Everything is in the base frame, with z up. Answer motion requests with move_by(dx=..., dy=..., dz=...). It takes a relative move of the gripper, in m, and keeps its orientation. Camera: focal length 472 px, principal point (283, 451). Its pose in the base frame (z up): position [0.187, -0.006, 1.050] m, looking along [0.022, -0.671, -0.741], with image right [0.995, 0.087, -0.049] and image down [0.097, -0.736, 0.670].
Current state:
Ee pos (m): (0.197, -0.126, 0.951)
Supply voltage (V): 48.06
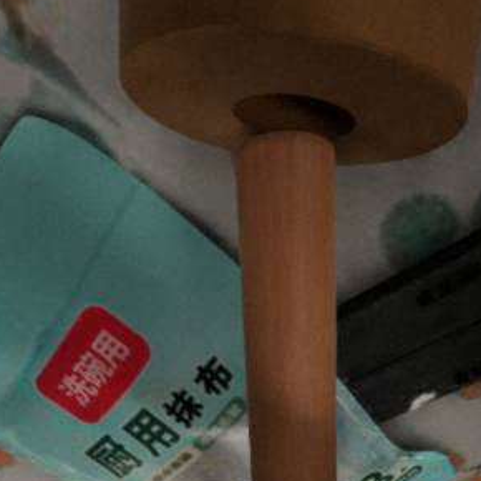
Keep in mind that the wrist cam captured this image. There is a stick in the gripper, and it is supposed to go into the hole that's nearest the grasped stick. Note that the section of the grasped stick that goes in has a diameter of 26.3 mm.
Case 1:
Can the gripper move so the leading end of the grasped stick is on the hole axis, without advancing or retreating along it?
move_by(dx=0.002, dy=0.004, dz=0.009)

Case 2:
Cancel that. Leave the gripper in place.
move_by(dx=0.000, dy=0.000, dz=0.000)

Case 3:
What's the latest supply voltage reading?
48.06 V
